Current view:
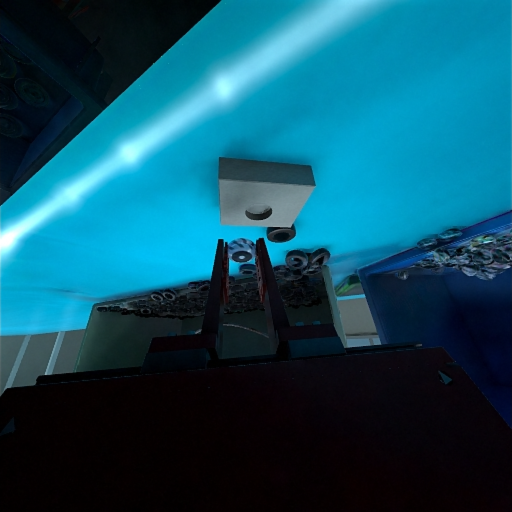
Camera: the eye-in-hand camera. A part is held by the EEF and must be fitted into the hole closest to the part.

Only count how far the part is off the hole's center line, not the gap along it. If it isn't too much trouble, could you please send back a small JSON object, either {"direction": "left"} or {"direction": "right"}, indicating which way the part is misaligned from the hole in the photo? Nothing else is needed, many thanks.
{"direction": "left"}

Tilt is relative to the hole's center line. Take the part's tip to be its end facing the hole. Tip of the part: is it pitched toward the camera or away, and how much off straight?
Away, 12°

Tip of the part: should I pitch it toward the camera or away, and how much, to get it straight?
Toward, 12°
